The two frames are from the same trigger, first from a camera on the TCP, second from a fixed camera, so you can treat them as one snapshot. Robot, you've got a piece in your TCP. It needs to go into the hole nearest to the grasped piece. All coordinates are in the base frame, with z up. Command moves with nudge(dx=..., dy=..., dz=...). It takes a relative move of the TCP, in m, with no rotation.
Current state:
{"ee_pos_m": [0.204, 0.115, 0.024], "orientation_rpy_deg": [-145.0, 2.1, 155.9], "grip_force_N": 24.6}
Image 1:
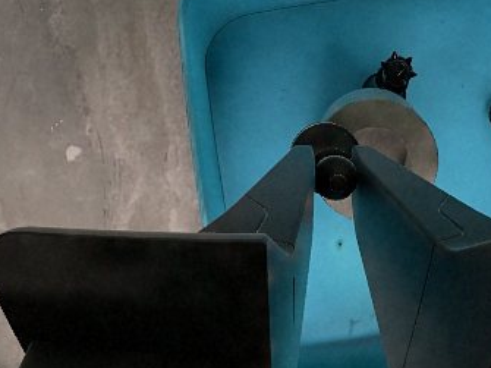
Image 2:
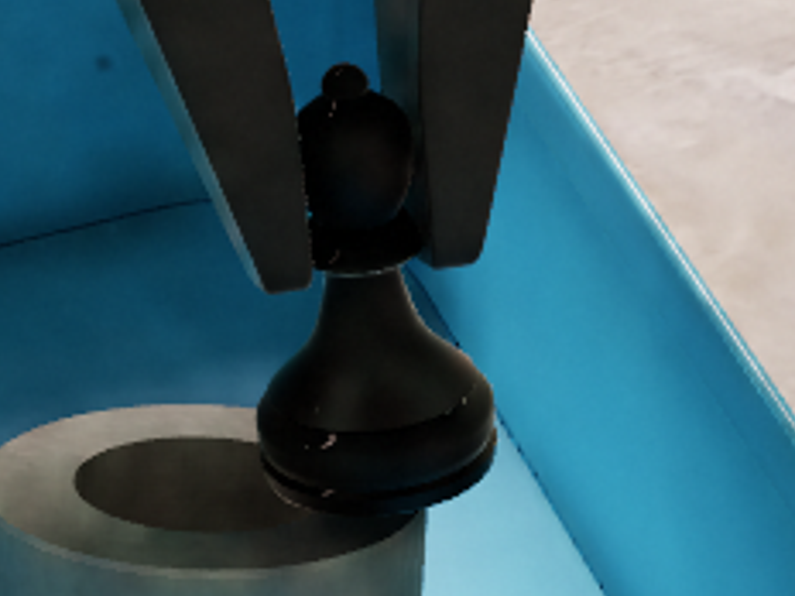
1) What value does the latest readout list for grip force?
24.6 N
